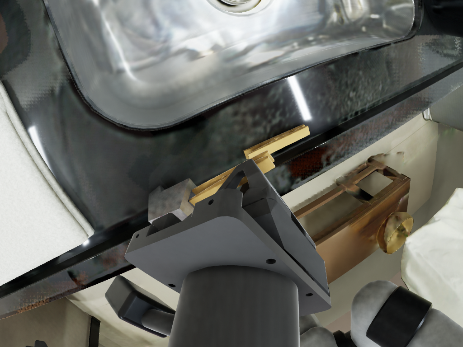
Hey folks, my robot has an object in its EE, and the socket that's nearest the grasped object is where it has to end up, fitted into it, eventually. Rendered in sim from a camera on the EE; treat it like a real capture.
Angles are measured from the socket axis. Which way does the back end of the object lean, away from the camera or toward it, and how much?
Toward the camera, 3 degrees.
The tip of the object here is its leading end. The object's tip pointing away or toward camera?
away
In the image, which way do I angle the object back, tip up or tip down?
Tip up
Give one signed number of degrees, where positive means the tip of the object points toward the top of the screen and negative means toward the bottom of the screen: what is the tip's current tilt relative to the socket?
-4
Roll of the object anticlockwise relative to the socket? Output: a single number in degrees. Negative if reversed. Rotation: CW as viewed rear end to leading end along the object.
1
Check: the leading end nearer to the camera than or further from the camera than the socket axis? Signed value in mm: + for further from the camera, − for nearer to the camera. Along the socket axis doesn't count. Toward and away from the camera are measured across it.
-0.6
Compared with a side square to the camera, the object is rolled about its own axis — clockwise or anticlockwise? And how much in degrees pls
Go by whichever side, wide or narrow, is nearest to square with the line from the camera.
33 deg anticlockwise
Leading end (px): (194, 198)
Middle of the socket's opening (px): (193, 199)
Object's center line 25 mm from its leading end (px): (216, 187)
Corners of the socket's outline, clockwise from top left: (191, 189), (198, 197), (195, 209), (187, 201)
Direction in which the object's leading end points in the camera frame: [-0.80, 0.43, 0.42]
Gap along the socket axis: 1.8 mm
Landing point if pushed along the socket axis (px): (192, 199)
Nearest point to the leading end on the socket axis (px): (195, 198)
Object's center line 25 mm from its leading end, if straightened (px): (217, 188)
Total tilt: 5 deg
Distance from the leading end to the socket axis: 0.7 mm
